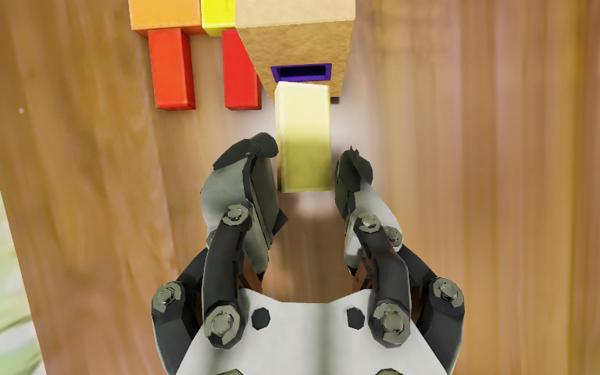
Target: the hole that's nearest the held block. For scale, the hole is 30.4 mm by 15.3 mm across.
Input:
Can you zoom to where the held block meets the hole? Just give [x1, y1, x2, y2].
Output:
[160, 0, 410, 250]
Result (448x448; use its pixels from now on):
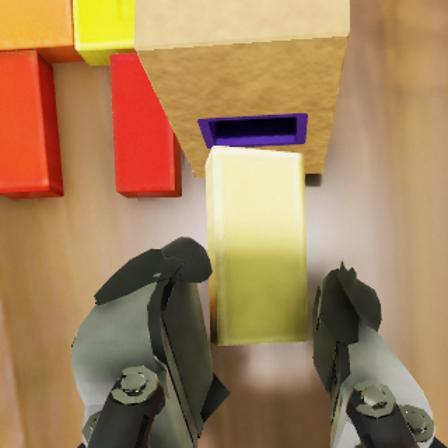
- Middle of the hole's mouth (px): (253, 132)
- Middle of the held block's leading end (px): (253, 157)
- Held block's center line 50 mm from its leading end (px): (257, 313)
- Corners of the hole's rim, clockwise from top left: (207, 121), (297, 116), (296, 142), (215, 146)
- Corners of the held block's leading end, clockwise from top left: (212, 143), (305, 152), (288, 169), (204, 163)
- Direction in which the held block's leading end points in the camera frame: [-0.03, -1.00, -0.03]
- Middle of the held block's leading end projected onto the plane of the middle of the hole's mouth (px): (253, 110)
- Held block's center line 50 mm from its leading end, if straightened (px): (253, 311)
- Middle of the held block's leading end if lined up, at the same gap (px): (253, 176)

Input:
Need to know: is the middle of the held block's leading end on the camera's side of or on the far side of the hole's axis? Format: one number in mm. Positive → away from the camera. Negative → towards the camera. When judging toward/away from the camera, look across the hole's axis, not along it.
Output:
-12.4

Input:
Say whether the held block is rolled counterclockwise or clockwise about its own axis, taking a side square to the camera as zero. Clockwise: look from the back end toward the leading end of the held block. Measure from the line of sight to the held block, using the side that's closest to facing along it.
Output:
Clockwise

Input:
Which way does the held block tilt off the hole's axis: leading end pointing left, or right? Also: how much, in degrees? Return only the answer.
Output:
Left, 1°

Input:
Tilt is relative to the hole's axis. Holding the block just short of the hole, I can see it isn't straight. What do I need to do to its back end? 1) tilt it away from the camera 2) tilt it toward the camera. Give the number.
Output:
2

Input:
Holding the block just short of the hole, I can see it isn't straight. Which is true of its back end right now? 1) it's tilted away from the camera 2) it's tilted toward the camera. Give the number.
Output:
1

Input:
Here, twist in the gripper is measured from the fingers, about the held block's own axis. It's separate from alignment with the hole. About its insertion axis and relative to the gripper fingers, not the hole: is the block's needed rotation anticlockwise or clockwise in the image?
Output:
anticlockwise

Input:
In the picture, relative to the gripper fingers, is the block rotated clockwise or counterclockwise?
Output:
It's rotated clockwise.

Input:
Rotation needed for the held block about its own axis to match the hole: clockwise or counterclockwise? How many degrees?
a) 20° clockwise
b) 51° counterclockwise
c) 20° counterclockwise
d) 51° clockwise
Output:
c
